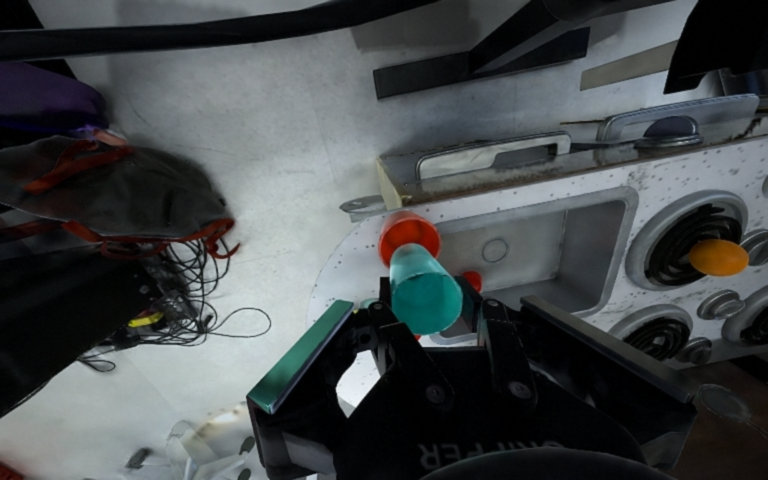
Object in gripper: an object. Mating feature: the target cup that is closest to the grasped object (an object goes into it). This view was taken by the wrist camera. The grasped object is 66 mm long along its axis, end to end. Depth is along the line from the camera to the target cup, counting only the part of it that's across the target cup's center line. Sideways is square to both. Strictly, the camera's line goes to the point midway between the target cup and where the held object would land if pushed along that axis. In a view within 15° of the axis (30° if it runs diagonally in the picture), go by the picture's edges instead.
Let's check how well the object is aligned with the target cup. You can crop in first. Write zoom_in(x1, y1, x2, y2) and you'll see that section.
zoom_in(330, 170, 500, 340)
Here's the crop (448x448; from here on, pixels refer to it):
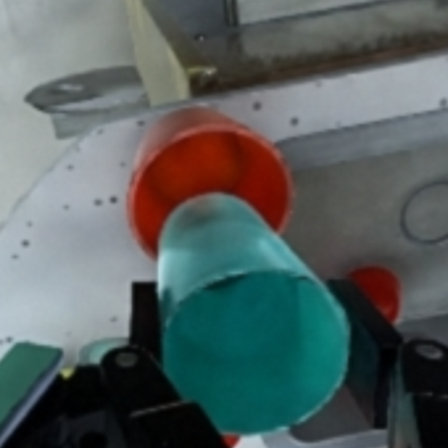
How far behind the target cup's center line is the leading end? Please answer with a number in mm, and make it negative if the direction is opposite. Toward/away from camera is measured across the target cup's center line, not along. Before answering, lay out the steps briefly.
Leading end at (211, 242), target cup at (211, 205)
Gap along the axis ≈ 5.1 mm
Pushed straight in, it lands at (209, 234)
Its miss has a component of 26.9 px away from the viewer
Scale that way ≈ 2.49 px/mm
Offset = 26.9 / 2.49 = 10.8 mm
Final answer: +10.8
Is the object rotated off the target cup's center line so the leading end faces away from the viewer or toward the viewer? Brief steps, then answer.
If it were straight, the object would be seen about 32° from end-on
It's seen about 27° from end-on
Its rear end leans 32 - 27 = 5° toward the viewer, so its leading end points away from the viewer
Final answer: away
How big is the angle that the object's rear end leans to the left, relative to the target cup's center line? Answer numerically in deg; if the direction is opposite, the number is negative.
0
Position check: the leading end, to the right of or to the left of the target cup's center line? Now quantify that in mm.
left, 4.6 mm
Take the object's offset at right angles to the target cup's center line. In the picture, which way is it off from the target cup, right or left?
left
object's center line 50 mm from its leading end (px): (240, 321)
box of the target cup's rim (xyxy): [133, 131, 288, 271]
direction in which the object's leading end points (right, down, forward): [-0.05, -0.33, 0.94]
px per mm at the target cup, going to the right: 2.9
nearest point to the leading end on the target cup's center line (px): (214, 211)
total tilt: 5°
